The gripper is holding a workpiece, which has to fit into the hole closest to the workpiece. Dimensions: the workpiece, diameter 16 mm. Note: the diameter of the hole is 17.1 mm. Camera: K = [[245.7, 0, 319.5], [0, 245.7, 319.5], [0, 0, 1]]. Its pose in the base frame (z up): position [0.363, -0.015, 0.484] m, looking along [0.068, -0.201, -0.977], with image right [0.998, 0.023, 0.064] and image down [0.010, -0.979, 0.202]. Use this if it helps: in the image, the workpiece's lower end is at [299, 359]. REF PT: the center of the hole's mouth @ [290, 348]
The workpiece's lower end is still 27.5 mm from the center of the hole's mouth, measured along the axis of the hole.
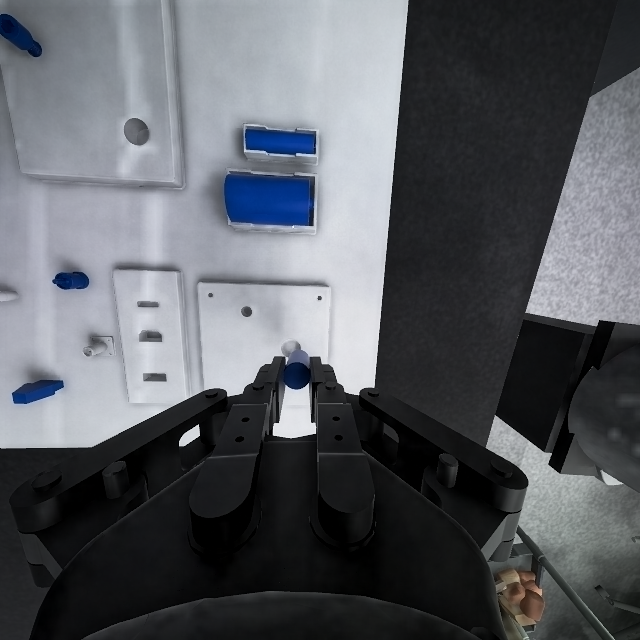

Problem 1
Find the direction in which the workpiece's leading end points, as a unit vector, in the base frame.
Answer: [0.01, -0.17, -0.99]

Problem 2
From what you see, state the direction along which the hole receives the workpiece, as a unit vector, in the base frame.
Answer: [0.00, 0.00, -1.00]

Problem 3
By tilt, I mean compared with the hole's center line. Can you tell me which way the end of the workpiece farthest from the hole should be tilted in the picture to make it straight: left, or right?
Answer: Right

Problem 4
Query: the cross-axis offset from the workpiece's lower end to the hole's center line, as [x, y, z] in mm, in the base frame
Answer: [-7.7, -0.1, 0.0]

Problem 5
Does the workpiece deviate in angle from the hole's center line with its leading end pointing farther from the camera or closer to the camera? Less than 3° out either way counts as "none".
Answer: Farther

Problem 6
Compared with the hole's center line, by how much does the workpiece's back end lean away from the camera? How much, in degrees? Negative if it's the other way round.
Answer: -10

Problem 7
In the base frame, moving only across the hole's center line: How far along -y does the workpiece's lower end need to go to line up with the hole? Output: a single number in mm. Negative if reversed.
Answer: 0.1

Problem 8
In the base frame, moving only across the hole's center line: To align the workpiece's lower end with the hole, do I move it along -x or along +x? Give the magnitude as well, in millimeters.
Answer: -x, 7.7 mm
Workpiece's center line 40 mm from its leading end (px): [297, 372]
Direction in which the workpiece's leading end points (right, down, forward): [-0.06, -0.03, 1.00]
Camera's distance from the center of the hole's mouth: 22.0 cm
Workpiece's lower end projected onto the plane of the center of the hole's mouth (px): [299, 348]
